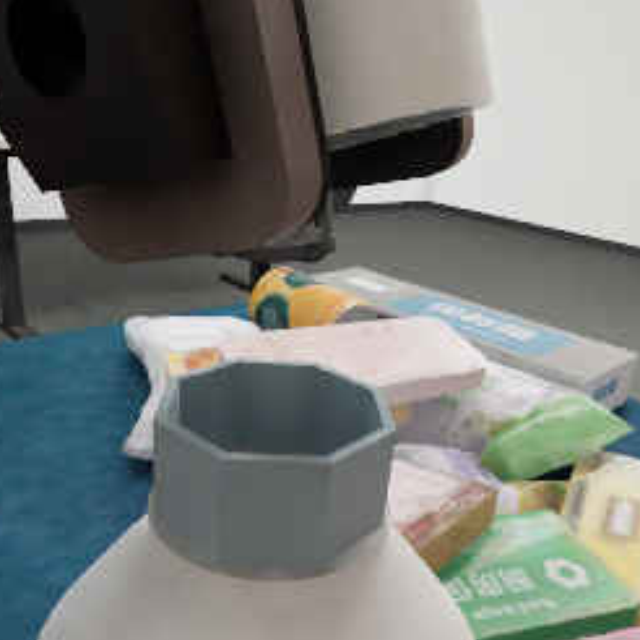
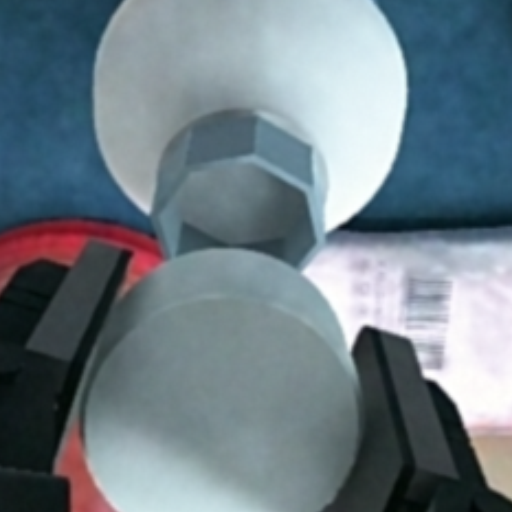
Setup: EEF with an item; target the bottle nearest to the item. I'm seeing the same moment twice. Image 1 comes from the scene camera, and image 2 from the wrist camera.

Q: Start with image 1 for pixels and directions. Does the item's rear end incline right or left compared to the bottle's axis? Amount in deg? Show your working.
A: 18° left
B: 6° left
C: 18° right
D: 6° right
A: Leading end at (319, 146)
10 mm back along its center line: (296, 42)
If it were straight, that would be at (328, 38)
The difference has a component of 31.4 px left
At about 10.15 px/mm, that's 31.4 / 10.15 = 3.1 mm
Its rear end leans asin(3.1 / 10) = 18° that way, so its leading end points right
So: A
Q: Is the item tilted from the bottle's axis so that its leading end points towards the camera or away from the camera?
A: towards
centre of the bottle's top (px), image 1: (277, 402)
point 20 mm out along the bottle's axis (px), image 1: (287, 241)
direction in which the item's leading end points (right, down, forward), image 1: [0.22, 0.93, 0.30]
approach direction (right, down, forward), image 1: [-0.09, 0.91, 0.41]
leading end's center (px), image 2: (223, 368)
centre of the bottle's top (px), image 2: (238, 230)
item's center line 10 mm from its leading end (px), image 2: (223, 401)
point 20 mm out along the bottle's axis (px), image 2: (231, 306)
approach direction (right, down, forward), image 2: [0.01, -0.48, 0.88]
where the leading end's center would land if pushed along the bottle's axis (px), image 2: (235, 243)
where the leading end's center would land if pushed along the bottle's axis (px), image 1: (299, 407)
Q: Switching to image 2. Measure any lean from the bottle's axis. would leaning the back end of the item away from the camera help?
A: yes
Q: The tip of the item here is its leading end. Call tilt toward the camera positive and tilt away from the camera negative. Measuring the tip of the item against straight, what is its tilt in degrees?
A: -19°
